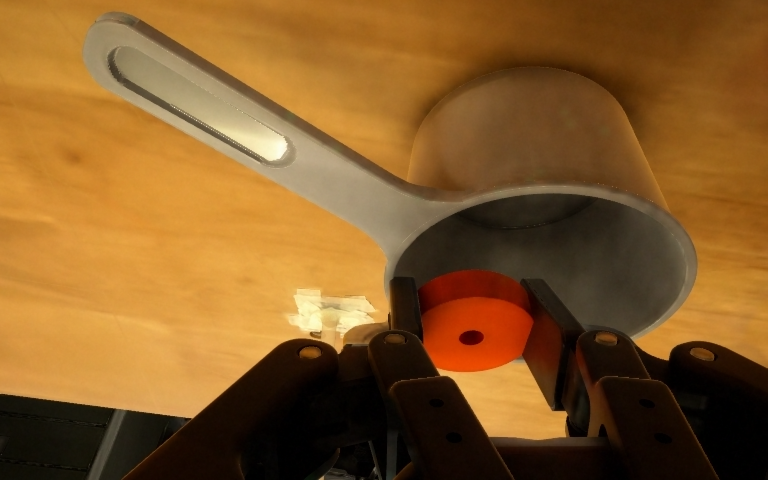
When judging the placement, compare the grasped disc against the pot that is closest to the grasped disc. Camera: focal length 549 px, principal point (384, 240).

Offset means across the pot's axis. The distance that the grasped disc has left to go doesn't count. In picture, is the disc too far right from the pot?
No
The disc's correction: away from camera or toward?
Toward the camera.
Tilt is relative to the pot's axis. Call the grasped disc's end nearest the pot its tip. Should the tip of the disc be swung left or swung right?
It should be swung right.
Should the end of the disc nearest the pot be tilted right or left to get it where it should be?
right
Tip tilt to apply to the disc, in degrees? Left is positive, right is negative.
-6°
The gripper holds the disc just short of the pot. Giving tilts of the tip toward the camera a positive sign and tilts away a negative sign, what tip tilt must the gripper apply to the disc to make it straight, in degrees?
+4°
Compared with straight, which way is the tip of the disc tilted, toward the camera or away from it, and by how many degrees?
Away from the camera, 4°
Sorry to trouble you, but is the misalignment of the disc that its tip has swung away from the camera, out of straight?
Yes
